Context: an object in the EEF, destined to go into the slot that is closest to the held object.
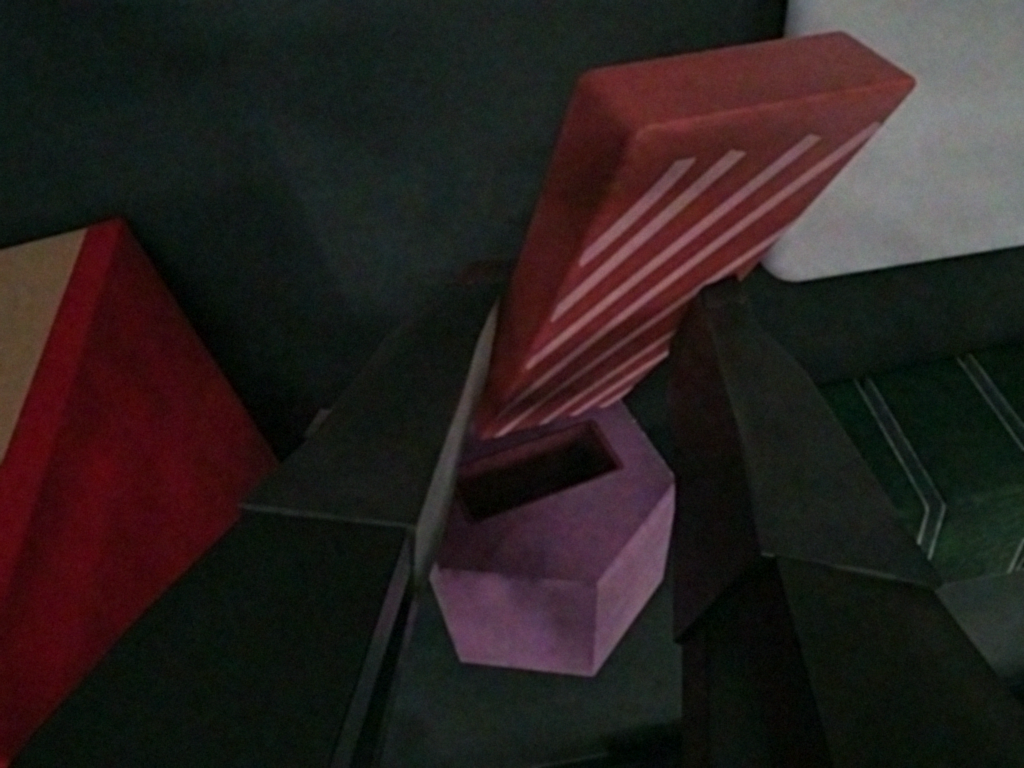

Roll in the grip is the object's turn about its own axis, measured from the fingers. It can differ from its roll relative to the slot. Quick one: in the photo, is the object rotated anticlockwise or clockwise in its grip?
It's rotated anticlockwise in its grip.

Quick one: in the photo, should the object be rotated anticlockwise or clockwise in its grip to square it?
It should be rotated clockwise in its grip.

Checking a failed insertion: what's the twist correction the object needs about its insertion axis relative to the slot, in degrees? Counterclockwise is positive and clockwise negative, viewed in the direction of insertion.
2°

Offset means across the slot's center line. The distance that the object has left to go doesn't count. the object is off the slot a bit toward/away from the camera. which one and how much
away, 3.3 mm

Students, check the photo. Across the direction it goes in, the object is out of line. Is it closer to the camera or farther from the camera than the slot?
Farther

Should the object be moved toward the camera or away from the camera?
toward the camera

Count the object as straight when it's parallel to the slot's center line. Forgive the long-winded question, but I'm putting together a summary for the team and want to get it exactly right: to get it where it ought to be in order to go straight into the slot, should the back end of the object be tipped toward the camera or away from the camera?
Away

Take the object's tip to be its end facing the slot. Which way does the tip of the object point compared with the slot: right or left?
Left

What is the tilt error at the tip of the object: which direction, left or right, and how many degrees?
Left, 12°

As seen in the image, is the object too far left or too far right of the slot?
Too far right

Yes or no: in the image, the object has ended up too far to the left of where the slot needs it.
No
